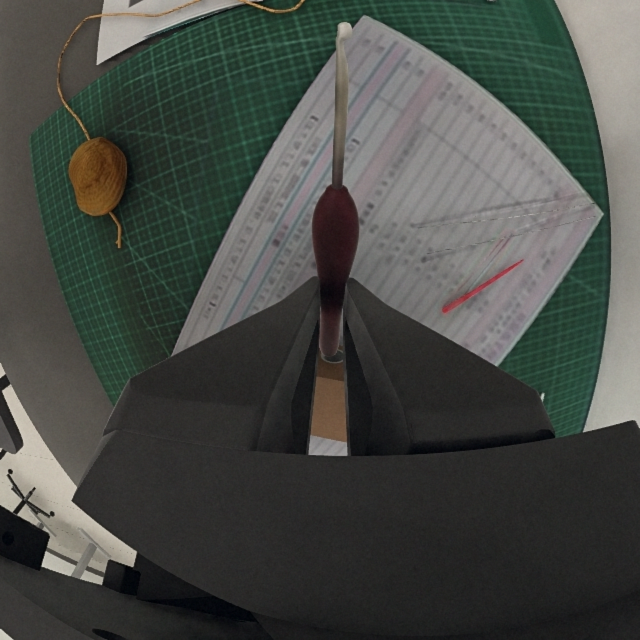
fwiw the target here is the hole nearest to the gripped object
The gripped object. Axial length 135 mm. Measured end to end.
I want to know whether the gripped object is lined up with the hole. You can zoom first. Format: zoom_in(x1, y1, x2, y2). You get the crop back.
zoom_in(280, 300, 380, 400)
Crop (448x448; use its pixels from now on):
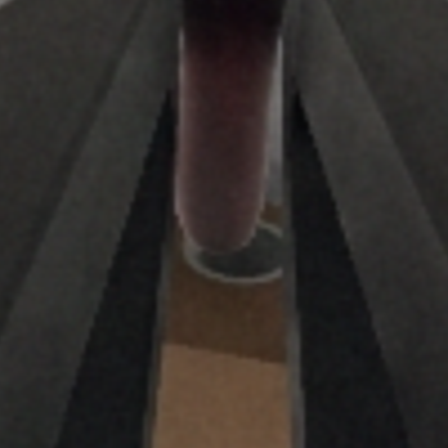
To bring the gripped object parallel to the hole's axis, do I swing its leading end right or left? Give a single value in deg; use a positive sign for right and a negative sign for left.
1
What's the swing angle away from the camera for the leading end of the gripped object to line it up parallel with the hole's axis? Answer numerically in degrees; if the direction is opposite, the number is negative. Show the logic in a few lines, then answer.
If it were straight, the gripped object would be seen about 47° from end-on
It's seen about 20° from end-on
Its rear end leans 47 - 20 = 27° toward the camera, so its leading end points away from the camera
Answer: -27
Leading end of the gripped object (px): [217, 234]
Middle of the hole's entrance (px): [240, 249]
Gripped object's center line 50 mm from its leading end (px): [231, 7]
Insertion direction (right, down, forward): [-0.01, 0.80, 0.61]
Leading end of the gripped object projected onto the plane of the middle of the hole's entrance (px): [217, 249]
